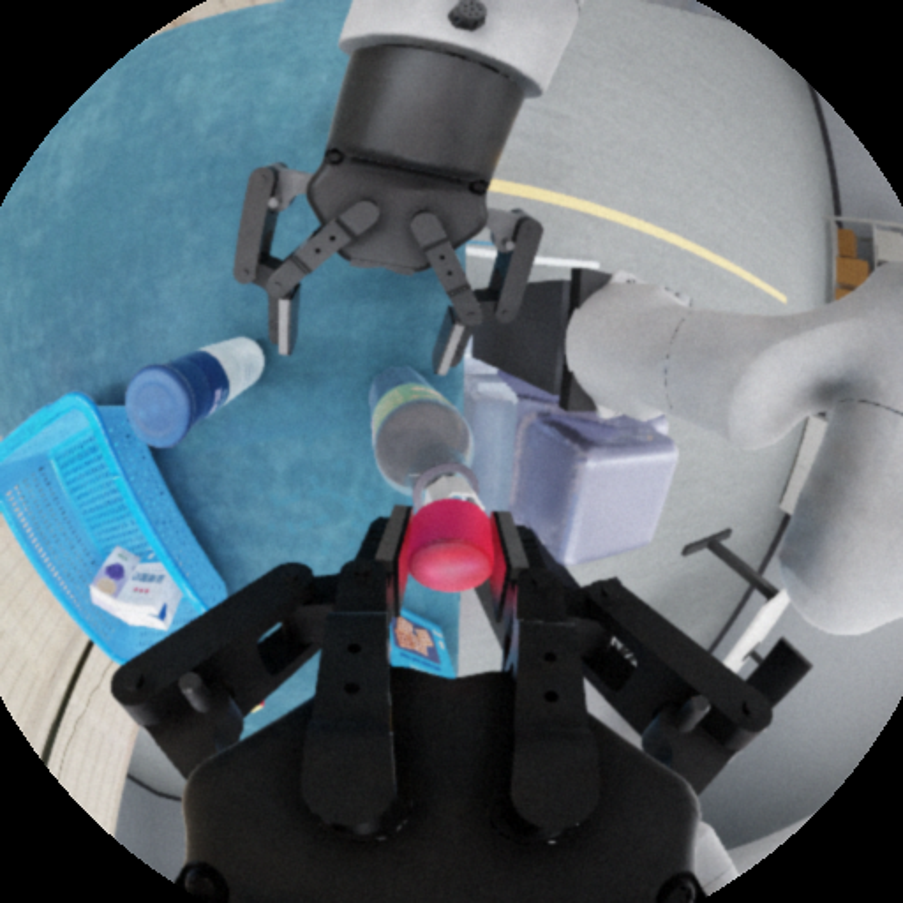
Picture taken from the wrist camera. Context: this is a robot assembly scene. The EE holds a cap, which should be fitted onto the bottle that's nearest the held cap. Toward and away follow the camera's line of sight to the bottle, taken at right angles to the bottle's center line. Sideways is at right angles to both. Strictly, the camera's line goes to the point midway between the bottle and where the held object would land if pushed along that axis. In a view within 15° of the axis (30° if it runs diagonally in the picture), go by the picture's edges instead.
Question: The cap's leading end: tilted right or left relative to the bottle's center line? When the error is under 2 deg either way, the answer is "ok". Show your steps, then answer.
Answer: Leading end at (450, 529)
10 mm back along its center line: (450, 548)
If it were straight, that would be at (458, 545)
The difference has a component of 8.3 px left
At about 2.84 px/mm, that's 8.3 / 2.84 = 2.9 mm
Its rear end leans asin(2.9 / 10) = 17° that way, so its leading end points right
Answer: Right

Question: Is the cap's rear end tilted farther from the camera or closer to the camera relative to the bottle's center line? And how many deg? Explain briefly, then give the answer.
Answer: Leading end at (450, 529)
10 mm back along its center line: (450, 548)
If it were straight, that would be at (458, 545)
The difference has a component of 1.1 px farther from the camera
At about 2.13 px/mm, that's 1.1 / 2.13 = 0.5 mm
Its rear end leans asin(0.5 / 10) = 3° that way, so its leading end points closer to the camera
Answer: Farther, 3 deg

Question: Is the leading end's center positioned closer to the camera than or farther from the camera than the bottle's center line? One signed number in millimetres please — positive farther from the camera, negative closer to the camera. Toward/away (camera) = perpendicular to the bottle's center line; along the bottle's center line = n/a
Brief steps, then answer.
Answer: Leading end at (450, 529), bottle at (457, 516)
Gap along the axis ≈ 17.7 mm
Pushed straight on, it lands at (440, 505)
Its miss has a component of 17.1 px closer to the camera
Scale that way ≈ 1.93 px/mm
Offset = 17.1 / 1.93 = 8.9 mm
Answer: -8.9

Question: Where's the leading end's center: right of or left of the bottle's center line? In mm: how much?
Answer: Left, 4.6 mm

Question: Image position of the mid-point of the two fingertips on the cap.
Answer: (450, 539)

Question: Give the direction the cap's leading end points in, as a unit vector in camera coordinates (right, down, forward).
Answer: [0.01, -0.53, 0.85]
